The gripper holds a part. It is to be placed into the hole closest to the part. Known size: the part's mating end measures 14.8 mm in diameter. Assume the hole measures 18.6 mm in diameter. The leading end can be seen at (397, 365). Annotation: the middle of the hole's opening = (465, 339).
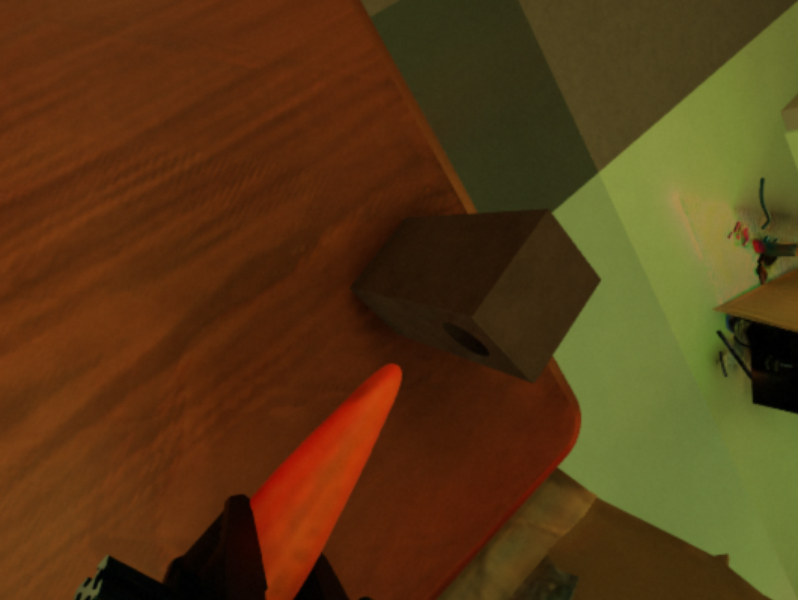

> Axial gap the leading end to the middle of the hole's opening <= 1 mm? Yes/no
no
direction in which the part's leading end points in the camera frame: [0.61, -0.76, 0.24]
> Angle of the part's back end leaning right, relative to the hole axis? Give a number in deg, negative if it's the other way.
+0.5
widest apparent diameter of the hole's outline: 57 px
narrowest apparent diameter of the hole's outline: 14 px
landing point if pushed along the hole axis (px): (433, 316)
